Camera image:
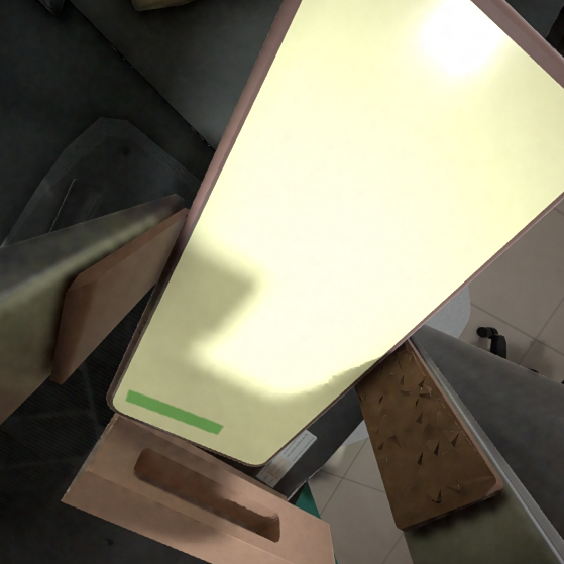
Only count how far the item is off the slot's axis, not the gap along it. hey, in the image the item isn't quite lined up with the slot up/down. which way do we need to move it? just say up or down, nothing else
down

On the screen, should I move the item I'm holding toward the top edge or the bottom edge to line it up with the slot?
bottom

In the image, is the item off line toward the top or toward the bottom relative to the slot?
Toward the top

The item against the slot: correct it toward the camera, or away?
away

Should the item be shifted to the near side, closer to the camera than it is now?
No

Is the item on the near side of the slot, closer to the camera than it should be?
Yes

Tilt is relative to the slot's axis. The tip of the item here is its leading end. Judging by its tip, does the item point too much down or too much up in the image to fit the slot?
down

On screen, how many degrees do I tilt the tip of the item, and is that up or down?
5°, up

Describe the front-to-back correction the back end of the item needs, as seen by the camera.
Leaning away from the camera

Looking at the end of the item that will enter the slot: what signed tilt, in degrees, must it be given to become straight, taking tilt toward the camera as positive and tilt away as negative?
6°
